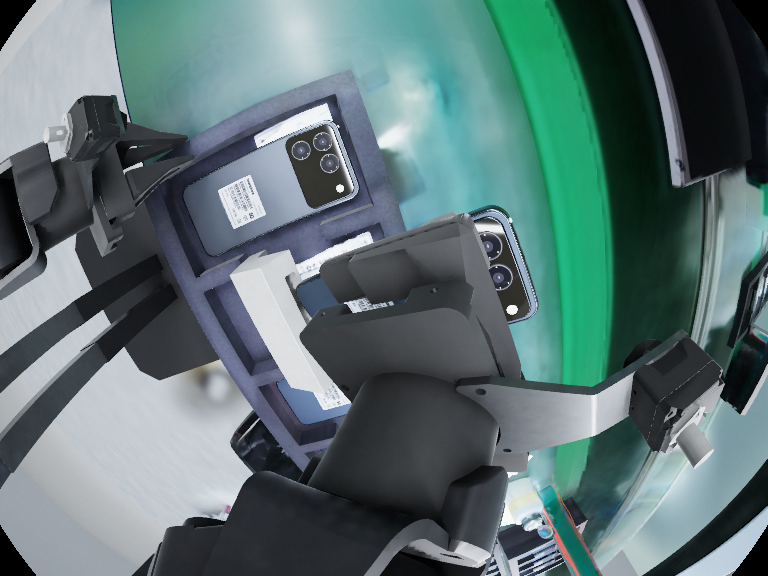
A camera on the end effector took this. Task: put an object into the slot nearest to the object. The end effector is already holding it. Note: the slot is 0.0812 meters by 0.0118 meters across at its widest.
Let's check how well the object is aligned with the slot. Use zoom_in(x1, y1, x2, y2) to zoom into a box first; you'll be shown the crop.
zoom_in(240, 90, 630, 480)
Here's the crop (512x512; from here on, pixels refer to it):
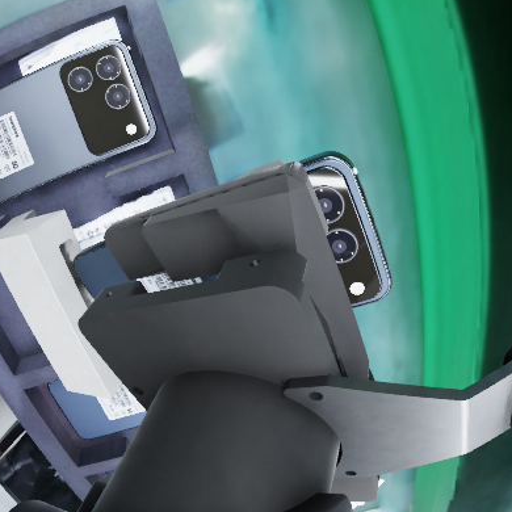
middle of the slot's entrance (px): (92, 301)
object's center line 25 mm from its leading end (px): (135, 299)

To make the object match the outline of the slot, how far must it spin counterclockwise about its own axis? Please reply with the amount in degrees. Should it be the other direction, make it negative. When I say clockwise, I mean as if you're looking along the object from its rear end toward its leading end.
-6
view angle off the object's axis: 47 degrees

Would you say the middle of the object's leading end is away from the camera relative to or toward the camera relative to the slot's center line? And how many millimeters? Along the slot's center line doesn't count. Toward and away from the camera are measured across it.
7 mm away
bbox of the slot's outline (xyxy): [57, 237, 122, 359]
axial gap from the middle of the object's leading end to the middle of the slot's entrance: 5 mm

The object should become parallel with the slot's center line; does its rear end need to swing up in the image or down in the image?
down

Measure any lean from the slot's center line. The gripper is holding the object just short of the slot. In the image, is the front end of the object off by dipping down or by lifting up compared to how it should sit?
down
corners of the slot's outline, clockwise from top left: (57, 246), (71, 237), (122, 347), (113, 359)
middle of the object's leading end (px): (105, 308)
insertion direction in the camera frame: [-0.85, 0.08, 0.53]
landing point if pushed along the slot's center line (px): (100, 308)
